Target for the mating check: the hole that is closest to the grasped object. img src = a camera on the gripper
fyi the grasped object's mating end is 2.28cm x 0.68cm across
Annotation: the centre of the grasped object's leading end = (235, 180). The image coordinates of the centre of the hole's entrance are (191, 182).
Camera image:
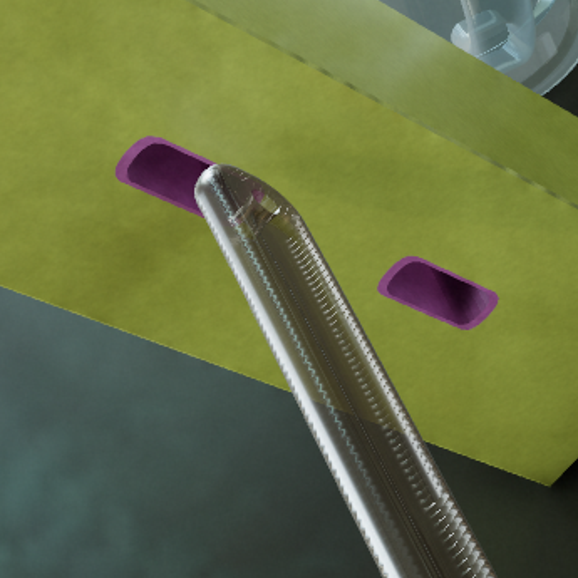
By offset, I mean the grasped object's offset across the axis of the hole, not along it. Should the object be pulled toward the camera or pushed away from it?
pushed

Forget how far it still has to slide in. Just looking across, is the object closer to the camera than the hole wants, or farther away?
closer

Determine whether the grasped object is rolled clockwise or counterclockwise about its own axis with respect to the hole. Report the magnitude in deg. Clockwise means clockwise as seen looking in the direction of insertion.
2 degrees clockwise

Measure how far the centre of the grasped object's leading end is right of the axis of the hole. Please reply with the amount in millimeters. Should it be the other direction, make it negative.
+7

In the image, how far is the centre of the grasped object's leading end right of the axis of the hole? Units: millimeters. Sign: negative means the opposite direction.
+7

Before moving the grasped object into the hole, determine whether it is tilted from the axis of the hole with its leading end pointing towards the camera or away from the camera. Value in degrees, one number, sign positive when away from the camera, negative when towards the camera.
+1
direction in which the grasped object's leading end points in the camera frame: [-0.38, -0.49, 0.78]
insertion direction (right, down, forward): [-0.32, -0.53, 0.79]
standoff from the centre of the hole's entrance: 5 mm
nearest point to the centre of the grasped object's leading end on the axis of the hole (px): (197, 198)
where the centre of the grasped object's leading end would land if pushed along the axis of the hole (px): (229, 165)
